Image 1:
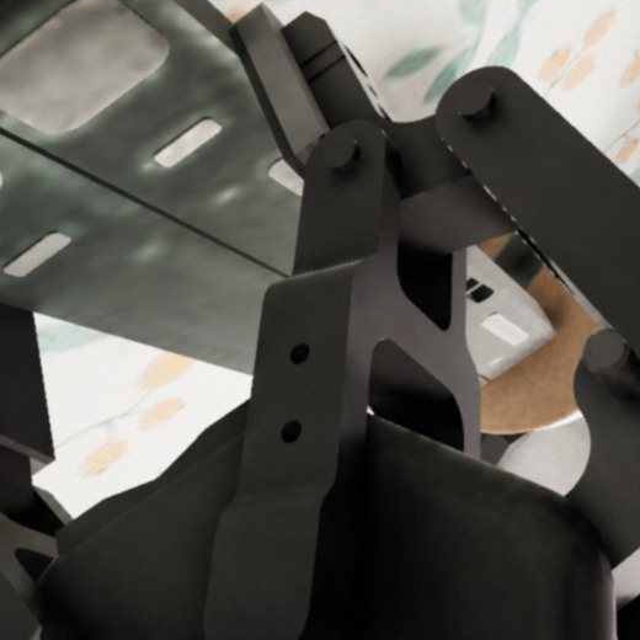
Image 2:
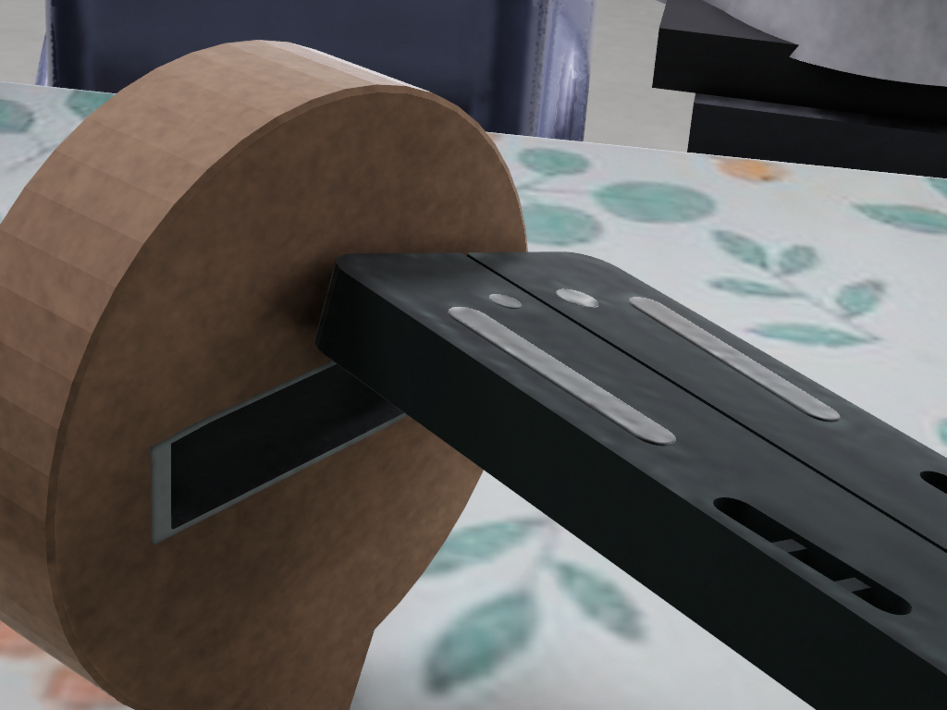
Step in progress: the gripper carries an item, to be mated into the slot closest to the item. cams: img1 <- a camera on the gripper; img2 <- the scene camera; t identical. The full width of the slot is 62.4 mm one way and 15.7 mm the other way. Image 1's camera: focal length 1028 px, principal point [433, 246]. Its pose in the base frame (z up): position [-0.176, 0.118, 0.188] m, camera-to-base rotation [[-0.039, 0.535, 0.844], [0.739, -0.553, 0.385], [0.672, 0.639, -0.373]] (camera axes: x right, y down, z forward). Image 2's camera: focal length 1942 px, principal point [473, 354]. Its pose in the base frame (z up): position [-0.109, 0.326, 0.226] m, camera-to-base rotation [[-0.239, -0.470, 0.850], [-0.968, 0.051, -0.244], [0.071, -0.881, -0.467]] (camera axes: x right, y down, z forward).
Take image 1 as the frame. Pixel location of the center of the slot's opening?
[497, 287]
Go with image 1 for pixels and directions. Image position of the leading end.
[481, 365]
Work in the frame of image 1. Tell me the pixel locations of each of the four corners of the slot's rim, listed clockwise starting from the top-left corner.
[536, 210], [566, 237], [459, 363], [431, 335]
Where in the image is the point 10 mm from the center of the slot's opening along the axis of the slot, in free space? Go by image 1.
[488, 285]
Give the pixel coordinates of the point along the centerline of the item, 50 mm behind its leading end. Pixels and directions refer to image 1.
[438, 342]
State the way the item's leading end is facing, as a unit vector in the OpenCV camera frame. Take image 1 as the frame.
[0.32, 0.25, 0.91]
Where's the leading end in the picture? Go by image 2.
[451, 290]
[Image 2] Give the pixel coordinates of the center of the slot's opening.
[318, 414]
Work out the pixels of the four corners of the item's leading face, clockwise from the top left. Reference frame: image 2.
[331, 253], [578, 251], [556, 323], [309, 335]
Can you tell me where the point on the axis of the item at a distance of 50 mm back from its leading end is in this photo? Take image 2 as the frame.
[669, 430]
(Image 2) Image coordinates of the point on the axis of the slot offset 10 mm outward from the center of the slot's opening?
[364, 438]
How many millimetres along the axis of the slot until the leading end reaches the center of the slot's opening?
5.7 mm
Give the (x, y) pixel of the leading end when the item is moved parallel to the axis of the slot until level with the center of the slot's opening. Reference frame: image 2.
[425, 279]
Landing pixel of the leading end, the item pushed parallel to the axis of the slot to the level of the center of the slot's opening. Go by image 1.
[486, 365]
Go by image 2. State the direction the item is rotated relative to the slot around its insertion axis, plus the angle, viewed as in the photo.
clockwise, 13°
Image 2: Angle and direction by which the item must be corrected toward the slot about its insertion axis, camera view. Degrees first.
13° counterclockwise
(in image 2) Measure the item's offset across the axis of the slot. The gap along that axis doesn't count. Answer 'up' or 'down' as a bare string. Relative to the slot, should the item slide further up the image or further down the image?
down
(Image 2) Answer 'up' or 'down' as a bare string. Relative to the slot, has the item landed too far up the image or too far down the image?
up
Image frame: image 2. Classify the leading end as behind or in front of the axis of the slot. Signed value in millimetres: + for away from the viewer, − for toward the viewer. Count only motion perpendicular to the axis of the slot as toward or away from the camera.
10.5
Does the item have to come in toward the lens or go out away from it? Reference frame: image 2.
in
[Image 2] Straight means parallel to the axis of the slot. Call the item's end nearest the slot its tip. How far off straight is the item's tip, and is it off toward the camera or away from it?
7°, away from the camera
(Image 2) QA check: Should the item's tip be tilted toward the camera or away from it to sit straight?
The tip should be tilted 7° toward the camera.
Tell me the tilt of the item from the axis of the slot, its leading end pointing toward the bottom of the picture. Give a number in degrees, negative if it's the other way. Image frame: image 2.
-7
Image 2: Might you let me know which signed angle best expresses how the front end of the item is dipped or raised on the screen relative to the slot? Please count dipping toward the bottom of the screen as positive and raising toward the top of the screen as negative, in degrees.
-7°
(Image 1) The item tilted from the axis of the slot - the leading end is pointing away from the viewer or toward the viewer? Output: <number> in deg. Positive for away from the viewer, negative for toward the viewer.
4
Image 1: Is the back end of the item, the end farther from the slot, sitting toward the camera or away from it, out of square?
Toward the camera
